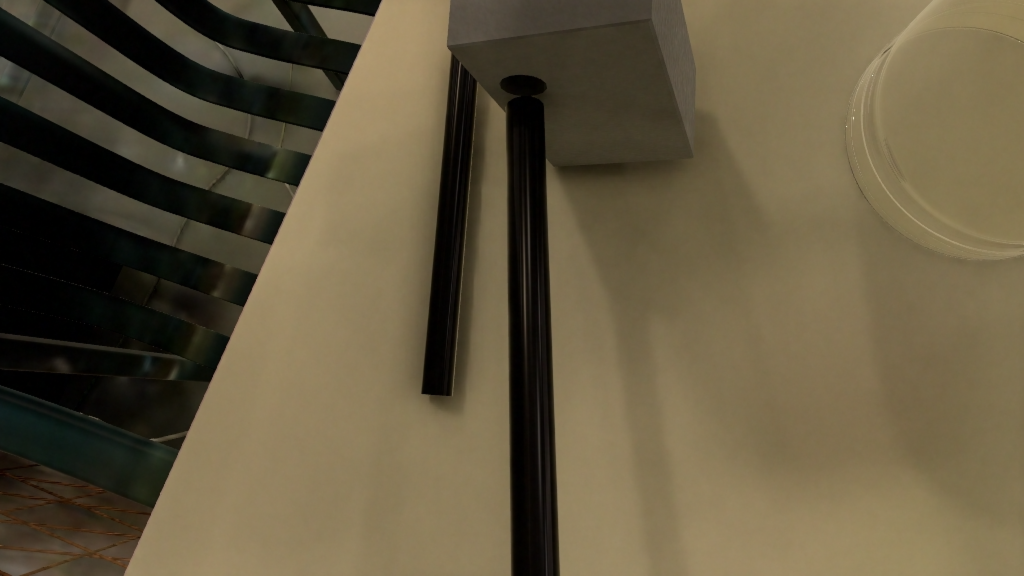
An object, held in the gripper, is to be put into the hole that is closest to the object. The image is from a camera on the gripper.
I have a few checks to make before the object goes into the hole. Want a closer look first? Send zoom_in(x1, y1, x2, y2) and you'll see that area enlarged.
zoom_in(400, 10, 600, 210)
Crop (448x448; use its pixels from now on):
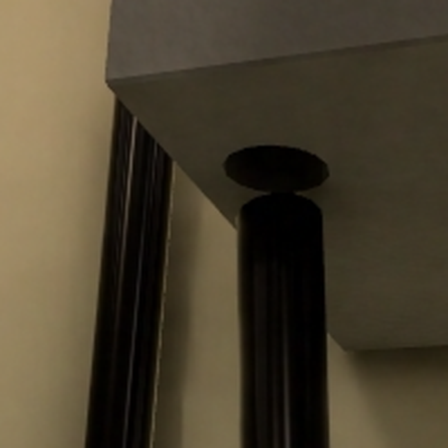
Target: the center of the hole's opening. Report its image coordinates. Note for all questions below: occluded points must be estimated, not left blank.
(276, 169)
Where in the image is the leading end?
(279, 218)
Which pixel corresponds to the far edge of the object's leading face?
(278, 244)
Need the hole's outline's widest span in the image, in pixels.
106 px
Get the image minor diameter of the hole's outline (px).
48 px
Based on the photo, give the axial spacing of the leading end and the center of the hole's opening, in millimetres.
3.8 mm
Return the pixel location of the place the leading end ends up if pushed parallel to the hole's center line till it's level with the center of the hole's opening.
(281, 191)
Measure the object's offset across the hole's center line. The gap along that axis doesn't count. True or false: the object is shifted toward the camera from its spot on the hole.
False
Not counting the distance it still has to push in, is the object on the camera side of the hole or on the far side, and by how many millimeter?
On the far side, 6.4 mm.
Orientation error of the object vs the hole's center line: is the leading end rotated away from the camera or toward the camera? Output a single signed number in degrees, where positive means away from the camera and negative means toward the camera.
12
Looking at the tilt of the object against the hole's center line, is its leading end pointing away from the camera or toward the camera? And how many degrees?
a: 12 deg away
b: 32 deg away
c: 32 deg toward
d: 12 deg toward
a
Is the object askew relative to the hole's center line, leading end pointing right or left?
Left
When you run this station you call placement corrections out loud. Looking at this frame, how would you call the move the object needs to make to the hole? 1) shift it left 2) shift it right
1
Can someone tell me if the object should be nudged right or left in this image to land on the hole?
It should be nudged left.
